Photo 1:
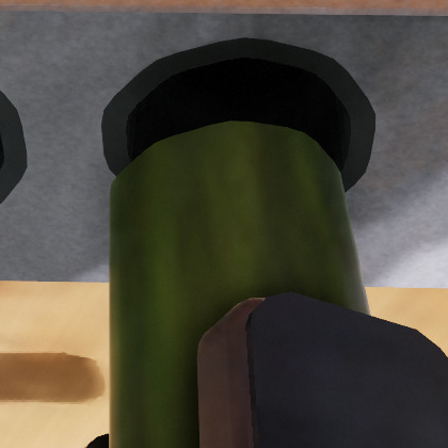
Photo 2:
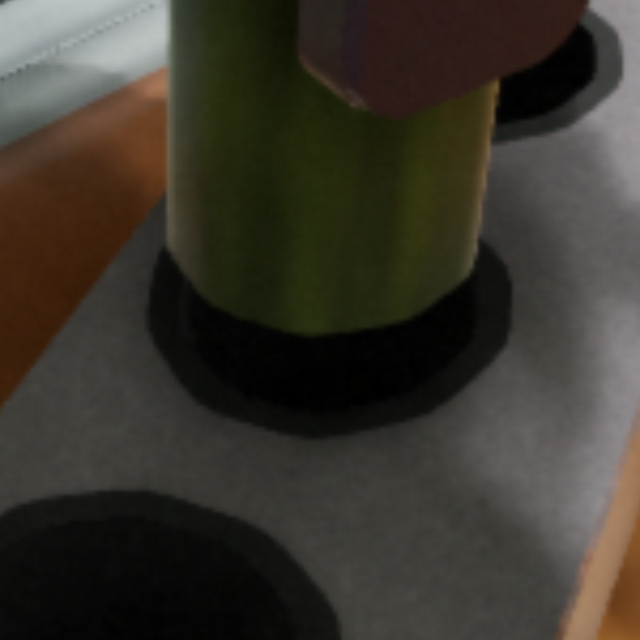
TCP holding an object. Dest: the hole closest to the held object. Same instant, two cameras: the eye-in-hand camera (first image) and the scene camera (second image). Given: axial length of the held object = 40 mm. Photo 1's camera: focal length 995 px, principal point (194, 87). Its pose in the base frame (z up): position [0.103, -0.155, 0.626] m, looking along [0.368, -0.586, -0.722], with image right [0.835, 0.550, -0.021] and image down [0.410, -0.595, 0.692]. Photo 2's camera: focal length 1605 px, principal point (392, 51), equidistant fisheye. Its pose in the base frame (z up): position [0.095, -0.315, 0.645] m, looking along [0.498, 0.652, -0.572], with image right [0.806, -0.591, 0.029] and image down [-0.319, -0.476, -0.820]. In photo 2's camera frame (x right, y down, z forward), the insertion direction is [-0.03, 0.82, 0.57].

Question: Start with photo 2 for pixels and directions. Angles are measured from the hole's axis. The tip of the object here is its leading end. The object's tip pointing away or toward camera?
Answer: toward
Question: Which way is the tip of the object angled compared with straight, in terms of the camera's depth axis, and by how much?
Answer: Toward the camera, 4°
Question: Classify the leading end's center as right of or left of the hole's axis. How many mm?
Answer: left, 0.6 mm
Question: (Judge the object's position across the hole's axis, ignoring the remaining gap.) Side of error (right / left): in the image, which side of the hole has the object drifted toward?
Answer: Left
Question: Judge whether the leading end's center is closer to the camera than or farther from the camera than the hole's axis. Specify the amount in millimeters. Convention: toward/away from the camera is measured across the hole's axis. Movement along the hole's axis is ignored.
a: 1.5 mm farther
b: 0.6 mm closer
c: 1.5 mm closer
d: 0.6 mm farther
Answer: c
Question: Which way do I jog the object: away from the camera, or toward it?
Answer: away
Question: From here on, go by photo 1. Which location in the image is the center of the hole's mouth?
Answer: (240, 142)
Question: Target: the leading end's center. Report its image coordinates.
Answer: (227, 201)
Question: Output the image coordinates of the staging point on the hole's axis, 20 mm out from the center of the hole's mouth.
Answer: (242, 277)
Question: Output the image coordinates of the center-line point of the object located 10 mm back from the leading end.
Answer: (235, 273)
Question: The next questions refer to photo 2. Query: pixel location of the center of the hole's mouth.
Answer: (327, 297)
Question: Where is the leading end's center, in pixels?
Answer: (321, 230)
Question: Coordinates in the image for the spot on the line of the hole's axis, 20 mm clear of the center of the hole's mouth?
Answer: (328, 124)
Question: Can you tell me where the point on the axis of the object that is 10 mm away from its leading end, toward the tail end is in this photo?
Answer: (327, 135)
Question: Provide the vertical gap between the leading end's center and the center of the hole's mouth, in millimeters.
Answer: 9.4 mm
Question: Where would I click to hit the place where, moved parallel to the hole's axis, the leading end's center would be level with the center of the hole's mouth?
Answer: (321, 308)
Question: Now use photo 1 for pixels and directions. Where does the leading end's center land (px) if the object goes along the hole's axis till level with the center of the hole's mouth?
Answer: (227, 142)
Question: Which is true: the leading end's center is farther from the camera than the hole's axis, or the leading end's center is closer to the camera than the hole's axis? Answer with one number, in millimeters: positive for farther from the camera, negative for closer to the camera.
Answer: -0.1
